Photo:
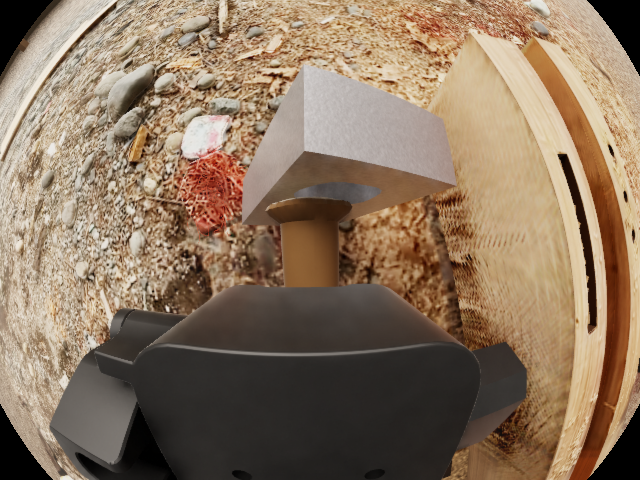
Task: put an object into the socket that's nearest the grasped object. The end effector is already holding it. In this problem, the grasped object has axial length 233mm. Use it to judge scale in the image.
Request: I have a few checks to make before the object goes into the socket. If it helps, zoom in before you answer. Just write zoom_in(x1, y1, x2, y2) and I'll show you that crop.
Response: zoom_in(210, 110, 450, 350)
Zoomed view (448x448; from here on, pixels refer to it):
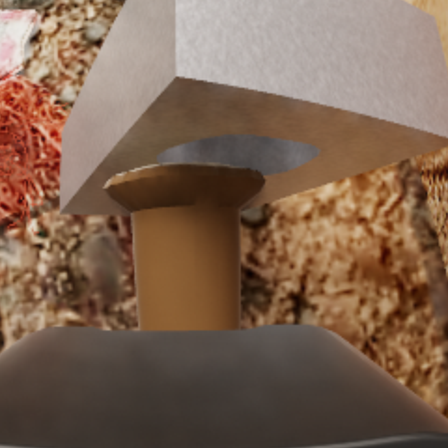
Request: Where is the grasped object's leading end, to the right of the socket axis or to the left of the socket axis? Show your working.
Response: Leading end at [184, 169], socket at [238, 160]
Gap along the axis ≈ 2.7 mm
Pushed straight in, it lands at [184, 161]
Its miss has a component of 54.4 px to the left
Scale that way ≈ 2.97 px/mm
Offset = 54.4 / 2.97 = 18.3 mm
=> left
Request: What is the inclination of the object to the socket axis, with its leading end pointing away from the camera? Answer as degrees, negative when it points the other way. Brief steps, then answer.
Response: If it were straight, the object would be seen about 75° from end-on
It's seen about 78° from end-on
Its rear end leans 78 - 75 = 3° further from the camera, so its leading end points nearer to the camera
=> -3
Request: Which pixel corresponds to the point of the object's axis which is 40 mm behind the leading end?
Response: [188, 289]
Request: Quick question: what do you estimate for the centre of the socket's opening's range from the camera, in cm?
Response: 15.7 cm
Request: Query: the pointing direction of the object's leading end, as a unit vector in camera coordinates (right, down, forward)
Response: [-0.04, -1.00, 0.04]
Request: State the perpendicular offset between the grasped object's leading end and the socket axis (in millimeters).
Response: 18.3 mm
